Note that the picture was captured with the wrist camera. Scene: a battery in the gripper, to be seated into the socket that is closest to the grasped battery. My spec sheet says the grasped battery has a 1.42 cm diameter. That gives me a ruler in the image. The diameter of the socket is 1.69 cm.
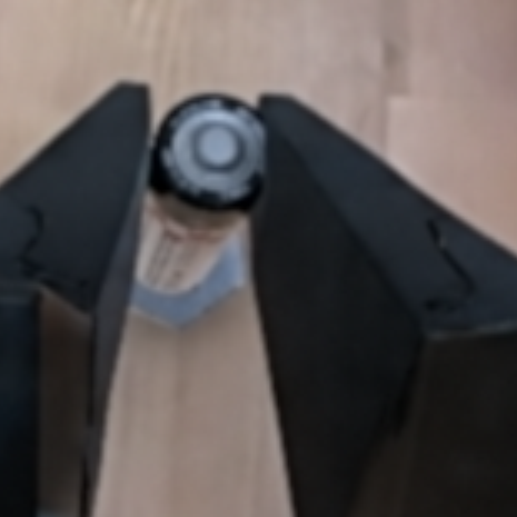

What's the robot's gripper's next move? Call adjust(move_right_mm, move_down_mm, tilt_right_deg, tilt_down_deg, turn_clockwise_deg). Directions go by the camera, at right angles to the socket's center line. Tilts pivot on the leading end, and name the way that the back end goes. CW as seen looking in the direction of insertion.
adjust(1.6, -2.4, -4, 9, 0)
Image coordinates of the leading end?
(169, 251)
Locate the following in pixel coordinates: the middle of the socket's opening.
(173, 250)
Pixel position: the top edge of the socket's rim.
(172, 206)
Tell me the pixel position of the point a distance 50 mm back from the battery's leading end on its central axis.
(217, 145)
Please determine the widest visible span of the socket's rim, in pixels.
90 px
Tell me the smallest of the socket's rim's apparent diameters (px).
87 px
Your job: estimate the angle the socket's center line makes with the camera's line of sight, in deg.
6 degrees
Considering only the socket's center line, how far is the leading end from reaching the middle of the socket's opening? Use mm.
Can't tell exactly when looking along the axis: about 22 to 40 mm. A look from the side would help.
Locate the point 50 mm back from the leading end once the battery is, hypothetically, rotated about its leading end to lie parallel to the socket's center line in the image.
(185, 211)
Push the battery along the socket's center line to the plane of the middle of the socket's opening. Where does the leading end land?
(164, 263)
